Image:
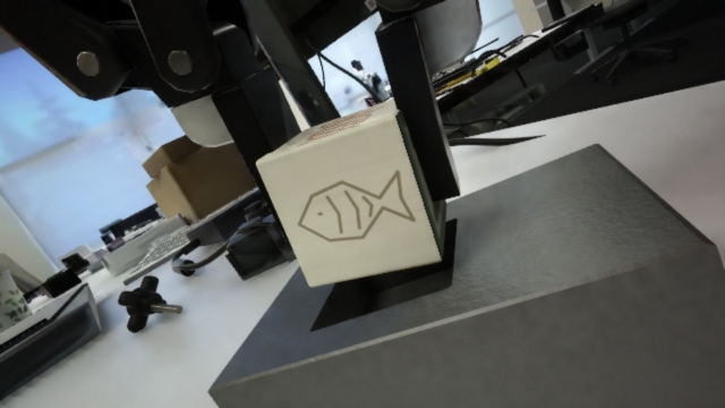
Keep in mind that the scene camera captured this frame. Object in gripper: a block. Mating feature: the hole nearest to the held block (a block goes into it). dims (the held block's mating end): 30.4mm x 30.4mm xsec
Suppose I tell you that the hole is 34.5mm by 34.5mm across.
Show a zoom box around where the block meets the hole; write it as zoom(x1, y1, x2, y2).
zoom(210, 98, 520, 408)
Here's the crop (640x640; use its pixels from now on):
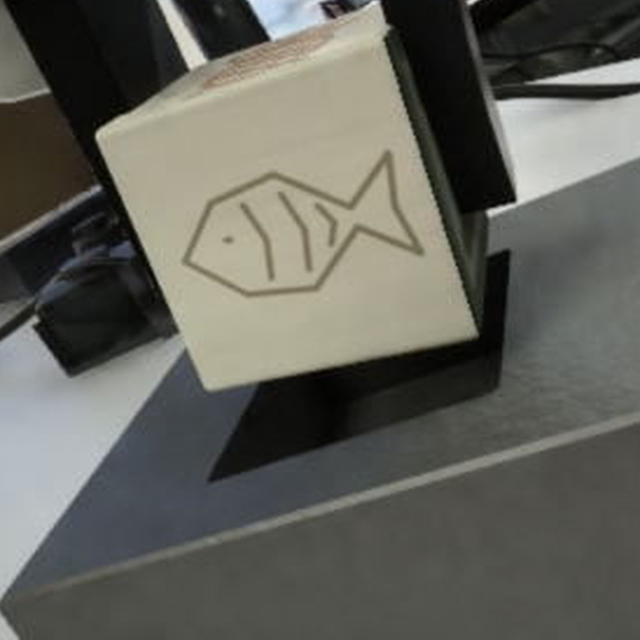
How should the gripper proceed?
Swing the block's upper end 8° left and 4° farther from the camera, pivoting on its leading end. Move the block 2 mm left. Then guide it straight in.
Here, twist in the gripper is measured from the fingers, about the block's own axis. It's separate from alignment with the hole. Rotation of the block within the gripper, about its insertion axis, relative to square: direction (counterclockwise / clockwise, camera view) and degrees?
clockwise, 2°
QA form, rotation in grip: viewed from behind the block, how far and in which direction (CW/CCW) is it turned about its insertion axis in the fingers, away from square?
2° CW
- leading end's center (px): (360, 302)
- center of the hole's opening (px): (371, 355)
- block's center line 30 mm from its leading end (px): (273, 58)
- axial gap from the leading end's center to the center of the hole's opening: 7 mm
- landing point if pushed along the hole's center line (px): (385, 348)
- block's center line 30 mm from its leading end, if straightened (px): (236, 73)
